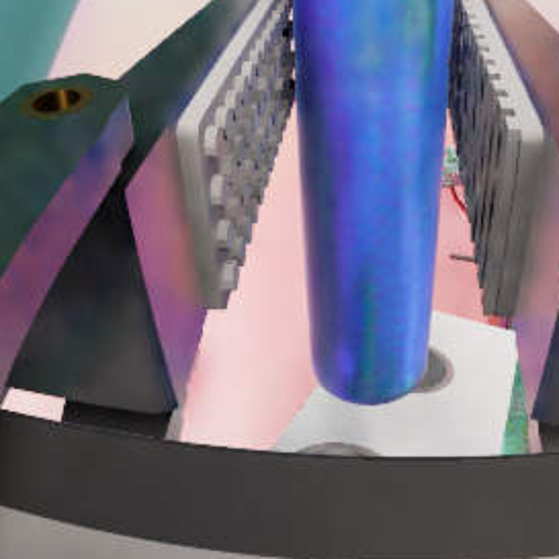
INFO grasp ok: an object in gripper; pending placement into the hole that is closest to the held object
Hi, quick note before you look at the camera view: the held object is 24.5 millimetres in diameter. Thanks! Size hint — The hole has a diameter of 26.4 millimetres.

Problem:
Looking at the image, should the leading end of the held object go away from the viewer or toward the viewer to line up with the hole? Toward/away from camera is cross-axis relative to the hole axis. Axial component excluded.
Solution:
toward
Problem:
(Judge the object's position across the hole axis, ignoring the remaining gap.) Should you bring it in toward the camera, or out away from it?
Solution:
In toward the camera
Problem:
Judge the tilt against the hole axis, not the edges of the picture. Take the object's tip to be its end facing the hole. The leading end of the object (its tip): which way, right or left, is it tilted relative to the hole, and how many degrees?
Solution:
Right, 7.9°
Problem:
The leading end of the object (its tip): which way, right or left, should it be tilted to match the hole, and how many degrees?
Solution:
Left, 7.9°
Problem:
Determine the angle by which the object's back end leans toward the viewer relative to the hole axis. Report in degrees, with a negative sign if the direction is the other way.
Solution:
14.6
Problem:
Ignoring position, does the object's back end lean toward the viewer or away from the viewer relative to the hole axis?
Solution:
toward
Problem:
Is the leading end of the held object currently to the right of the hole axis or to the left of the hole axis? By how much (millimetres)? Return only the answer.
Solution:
left, 0.9 mm
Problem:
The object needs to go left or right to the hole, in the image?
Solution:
Right
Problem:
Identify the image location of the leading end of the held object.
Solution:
(369, 367)
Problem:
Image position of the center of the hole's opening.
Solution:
(345, 484)
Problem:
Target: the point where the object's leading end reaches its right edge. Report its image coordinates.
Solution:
(424, 373)
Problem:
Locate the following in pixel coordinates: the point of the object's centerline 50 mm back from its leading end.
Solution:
(371, 170)
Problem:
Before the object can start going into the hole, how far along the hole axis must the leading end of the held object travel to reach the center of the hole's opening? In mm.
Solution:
33.7 mm
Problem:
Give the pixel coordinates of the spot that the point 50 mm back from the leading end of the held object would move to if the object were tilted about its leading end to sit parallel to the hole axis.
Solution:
(416, 149)
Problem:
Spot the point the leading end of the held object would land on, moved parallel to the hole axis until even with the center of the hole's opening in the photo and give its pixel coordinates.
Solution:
(344, 475)
